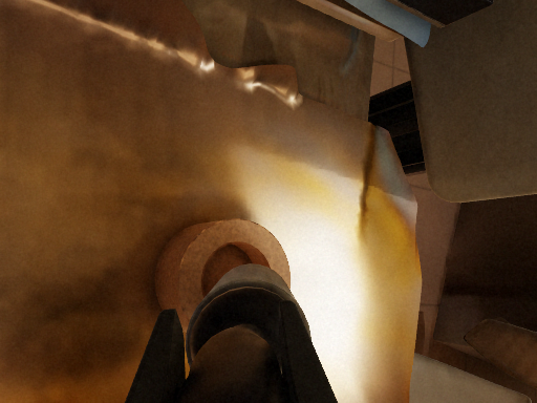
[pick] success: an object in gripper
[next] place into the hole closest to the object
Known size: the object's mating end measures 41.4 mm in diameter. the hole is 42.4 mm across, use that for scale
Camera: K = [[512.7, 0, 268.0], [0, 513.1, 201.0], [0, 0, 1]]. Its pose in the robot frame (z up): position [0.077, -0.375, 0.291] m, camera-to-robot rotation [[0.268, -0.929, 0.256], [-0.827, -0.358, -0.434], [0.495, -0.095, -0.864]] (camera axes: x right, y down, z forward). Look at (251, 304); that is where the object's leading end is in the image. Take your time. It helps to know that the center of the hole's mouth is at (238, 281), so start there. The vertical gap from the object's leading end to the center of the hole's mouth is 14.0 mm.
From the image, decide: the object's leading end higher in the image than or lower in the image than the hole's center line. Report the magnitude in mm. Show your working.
Leading end at (251, 304), hole at (238, 281)
Gap along the axis ≈ 14.0 mm
Pushed straight in, it lands at (239, 302)
Its miss has a component of 20.6 px down in the image
Scale that way ≈ 1.91 px/mm
Offset = 20.6 / 1.91 = 10.8 mm
So: 10.8 mm lower
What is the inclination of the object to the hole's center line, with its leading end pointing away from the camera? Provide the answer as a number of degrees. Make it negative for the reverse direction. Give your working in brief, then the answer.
Leading end at (251, 304)
50 mm back along its center line: (253, 322)
If it were straight, that would be at (307, 313)
The difference has a component of 45.2 px towards the camera
At about 2.05 px/mm, that's 45.2 / 2.05 = 22.0 mm
Its back end leans asin(22.0 / 50) = 26° that way, so its leading end points away from the camera
So: 26
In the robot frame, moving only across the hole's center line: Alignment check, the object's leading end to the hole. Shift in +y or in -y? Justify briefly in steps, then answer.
Move down in the image ≈ -10.8 mm, along [-0.99, -0.17, 0.00]
Move away from the camera ≈ -2.5 mm, along [0.17, -0.99, 0.00]
y: -10.8 × -0.17 + -2.5 × -0.99 = 4.3 mm
So: +y
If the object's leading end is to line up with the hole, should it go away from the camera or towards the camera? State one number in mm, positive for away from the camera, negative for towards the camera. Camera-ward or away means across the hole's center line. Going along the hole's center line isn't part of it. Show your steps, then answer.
Leading end at (251, 304), hole at (238, 281)
Gap along the axis ≈ 14.0 mm
Pushed straight in, it lands at (239, 302)
Its miss has a component of 4.2 px away from the camera
Scale that way ≈ 1.68 px/mm
Offset = 4.2 / 1.68 = 2.5 mm
So: -2.5
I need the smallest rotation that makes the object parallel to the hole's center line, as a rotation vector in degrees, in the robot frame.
[25, 11, 0]
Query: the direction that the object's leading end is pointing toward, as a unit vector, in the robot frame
[0.19, -0.41, -0.89]
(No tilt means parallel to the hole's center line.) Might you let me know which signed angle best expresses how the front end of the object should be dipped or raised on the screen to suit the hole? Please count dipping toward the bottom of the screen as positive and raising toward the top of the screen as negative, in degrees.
+7°
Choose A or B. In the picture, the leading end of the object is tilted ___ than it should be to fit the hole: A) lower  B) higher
B
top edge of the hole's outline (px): (243, 241)
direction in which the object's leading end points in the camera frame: [-0.05, 0.06, 1.00]
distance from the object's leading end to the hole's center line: 11.1 mm
